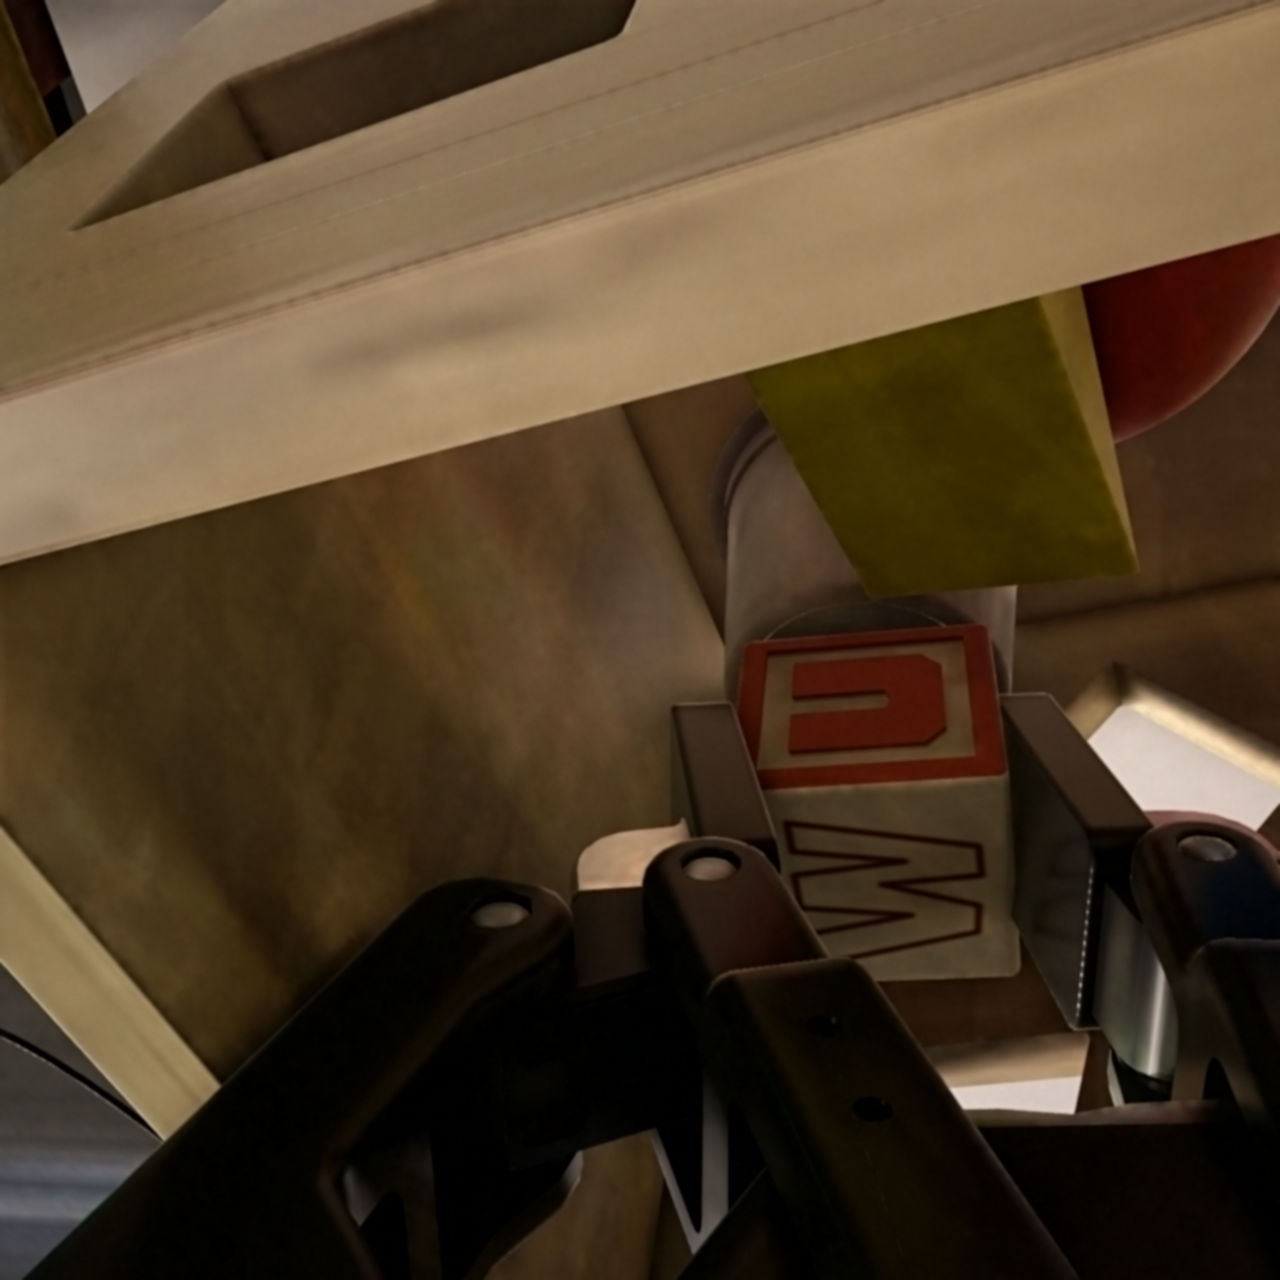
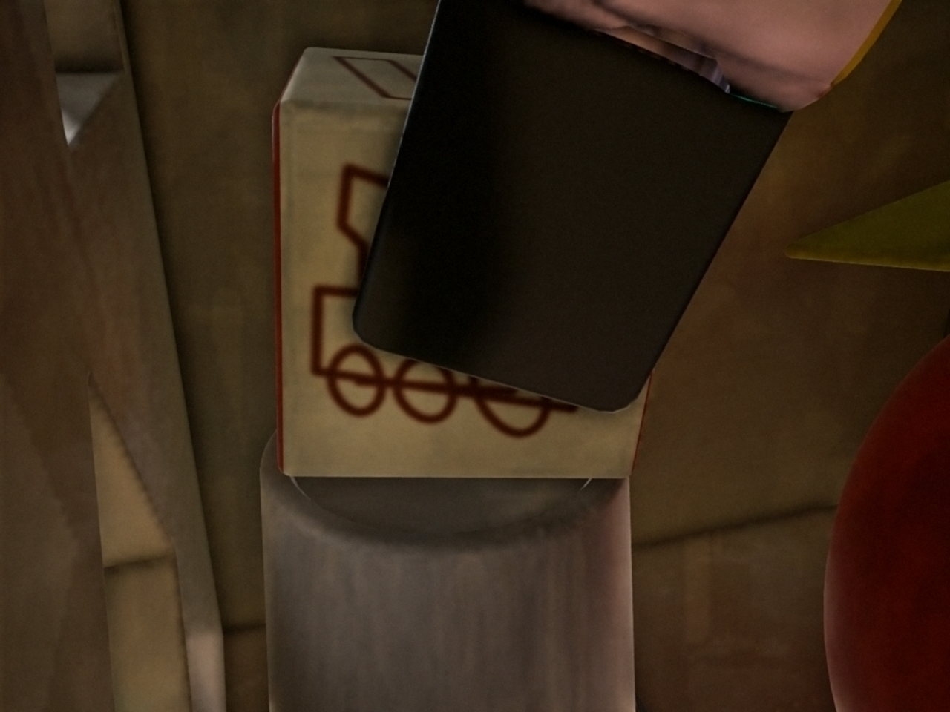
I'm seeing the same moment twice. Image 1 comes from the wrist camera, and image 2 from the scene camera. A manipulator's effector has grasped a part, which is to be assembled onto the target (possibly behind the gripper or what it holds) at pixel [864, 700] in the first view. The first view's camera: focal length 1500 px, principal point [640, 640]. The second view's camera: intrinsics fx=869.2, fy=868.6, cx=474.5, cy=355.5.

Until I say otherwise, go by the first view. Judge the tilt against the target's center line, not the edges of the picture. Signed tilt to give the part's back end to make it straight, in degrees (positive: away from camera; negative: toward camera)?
+6°
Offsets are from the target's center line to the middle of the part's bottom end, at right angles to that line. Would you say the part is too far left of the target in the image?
No
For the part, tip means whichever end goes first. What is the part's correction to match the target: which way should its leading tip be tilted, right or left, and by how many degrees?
Right, 2 degrees
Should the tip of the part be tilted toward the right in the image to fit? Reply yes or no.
yes
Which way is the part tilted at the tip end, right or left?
Left
